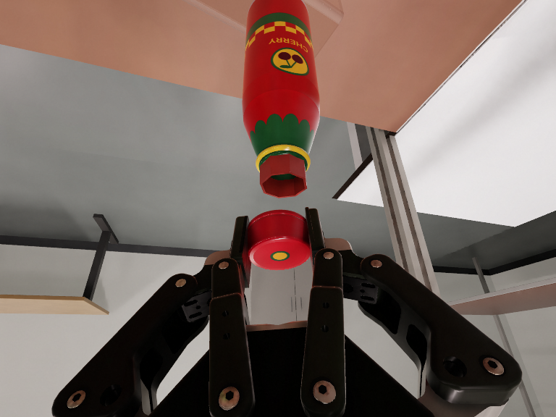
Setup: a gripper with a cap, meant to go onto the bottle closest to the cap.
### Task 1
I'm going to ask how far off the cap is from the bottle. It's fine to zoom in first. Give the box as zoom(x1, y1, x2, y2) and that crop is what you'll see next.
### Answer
zoom(200, 140, 340, 280)
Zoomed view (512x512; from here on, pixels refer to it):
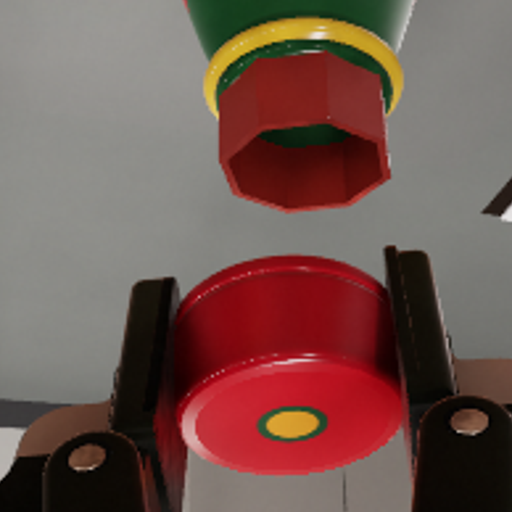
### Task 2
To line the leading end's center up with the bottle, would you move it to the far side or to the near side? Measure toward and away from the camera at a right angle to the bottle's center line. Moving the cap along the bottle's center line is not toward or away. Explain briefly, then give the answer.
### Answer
Leading end at [284, 321], bottle at [306, 169]
Gap along the axis ≈ 27.9 mm
Pushed straight on, it lands at [281, 175]
Its miss has a component of 5.6 px to the far side
Scale that way ≈ 3.13 px/mm
Offset = 5.6 / 3.13 = 1.8 mm
=> near side
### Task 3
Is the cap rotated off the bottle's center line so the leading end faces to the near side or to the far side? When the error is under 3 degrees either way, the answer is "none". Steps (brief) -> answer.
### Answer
If it were straight, the cap would be seen about 66° from end-on
It's seen about 54° from end-on
Its rear end leans 66 - 54 = 12° to the near side, so its leading end points to the far side
=> far side
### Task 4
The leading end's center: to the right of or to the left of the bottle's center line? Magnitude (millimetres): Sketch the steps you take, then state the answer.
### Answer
Leading end at [284, 321], bottle at [306, 169]
Gap along the axis ≈ 27.9 mm
Pushed straight on, it lands at [281, 175]
Its miss has a component of 24.8 px left
Scale that way ≈ 5.77 px/mm
Offset = 24.8 / 5.77 = 4.3 mm
=> left, 4.3 mm
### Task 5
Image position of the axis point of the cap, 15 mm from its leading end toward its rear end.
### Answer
[290, 402]
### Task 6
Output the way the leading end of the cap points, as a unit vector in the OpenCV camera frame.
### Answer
[-0.06, -0.77, 0.64]
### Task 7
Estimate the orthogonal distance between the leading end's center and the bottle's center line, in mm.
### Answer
4.7 mm
